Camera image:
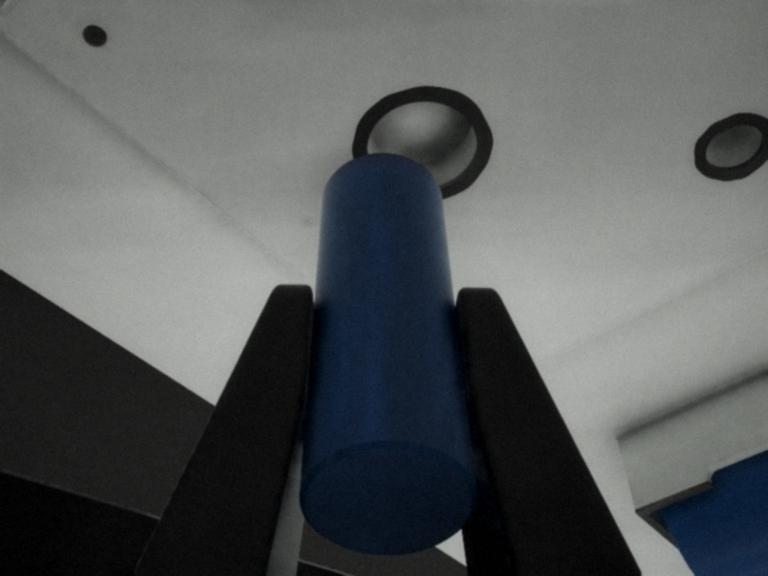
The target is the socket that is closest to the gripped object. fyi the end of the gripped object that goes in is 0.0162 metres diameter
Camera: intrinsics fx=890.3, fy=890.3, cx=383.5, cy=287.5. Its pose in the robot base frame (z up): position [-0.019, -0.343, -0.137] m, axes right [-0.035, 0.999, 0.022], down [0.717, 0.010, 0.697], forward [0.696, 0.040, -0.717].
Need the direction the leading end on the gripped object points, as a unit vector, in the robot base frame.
[0.11, 0.02, -0.99]

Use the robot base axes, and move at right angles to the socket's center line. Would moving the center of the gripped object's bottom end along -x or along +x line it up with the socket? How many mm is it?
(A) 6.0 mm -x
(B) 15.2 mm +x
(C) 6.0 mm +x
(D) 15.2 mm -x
C

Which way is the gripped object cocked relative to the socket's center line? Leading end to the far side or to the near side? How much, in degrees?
6° to the far side

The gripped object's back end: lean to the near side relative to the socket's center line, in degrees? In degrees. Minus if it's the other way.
6

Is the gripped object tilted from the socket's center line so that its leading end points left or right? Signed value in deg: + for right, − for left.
0

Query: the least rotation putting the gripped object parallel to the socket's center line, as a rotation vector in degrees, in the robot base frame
[-1, 6, 0]

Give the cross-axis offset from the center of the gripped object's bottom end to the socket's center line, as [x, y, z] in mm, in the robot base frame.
[6.0, 6.9, 0.0]

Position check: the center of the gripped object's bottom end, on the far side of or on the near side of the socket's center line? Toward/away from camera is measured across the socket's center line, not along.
near side

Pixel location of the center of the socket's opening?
(422, 148)

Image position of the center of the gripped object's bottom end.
(382, 203)

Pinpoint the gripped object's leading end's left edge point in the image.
(322, 207)

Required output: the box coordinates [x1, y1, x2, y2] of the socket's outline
[367, 101, 476, 191]

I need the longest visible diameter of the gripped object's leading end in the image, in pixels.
120

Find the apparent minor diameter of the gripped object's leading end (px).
101

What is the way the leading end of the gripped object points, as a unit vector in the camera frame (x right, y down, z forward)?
[-0.01, -0.62, 0.79]

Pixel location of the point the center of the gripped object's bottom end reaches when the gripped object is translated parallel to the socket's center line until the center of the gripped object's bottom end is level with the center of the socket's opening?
(379, 115)

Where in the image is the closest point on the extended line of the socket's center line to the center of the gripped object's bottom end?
(430, 238)
